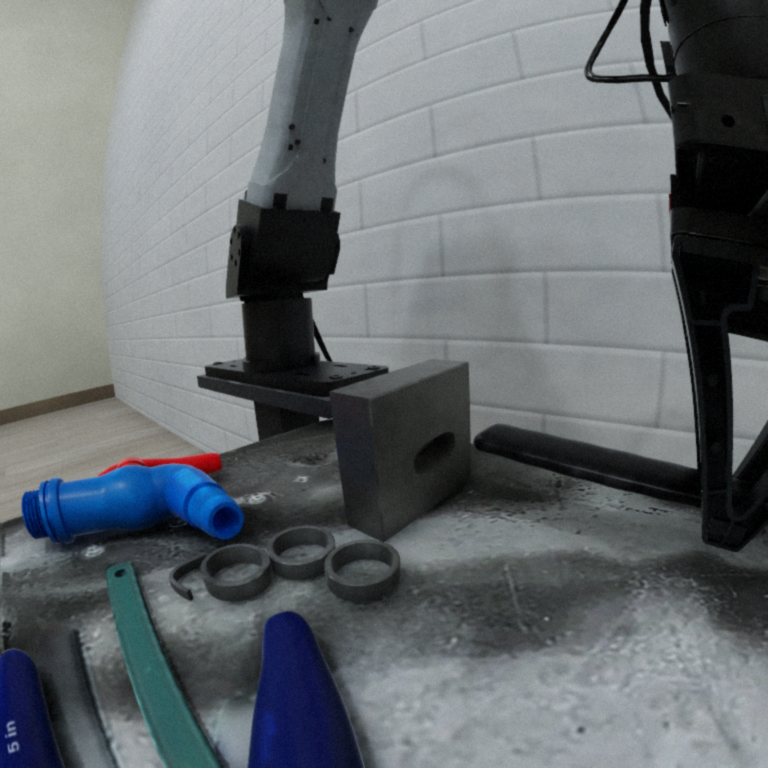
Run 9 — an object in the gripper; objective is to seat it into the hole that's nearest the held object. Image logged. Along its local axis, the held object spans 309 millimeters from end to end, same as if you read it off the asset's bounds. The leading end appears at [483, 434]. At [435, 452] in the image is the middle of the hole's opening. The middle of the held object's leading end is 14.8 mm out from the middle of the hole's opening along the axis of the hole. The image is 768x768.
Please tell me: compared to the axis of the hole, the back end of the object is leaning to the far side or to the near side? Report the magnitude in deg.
Far side, 3°
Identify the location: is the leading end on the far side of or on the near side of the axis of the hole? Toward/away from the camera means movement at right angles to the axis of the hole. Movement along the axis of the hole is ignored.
Far side
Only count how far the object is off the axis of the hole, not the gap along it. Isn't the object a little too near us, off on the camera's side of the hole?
No
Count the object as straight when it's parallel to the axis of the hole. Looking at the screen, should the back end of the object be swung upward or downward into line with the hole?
upward
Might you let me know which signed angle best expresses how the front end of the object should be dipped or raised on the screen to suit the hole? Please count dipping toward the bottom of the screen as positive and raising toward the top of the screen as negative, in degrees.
+3°
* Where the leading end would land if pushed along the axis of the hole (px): [448, 427]
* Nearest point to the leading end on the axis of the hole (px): [470, 460]
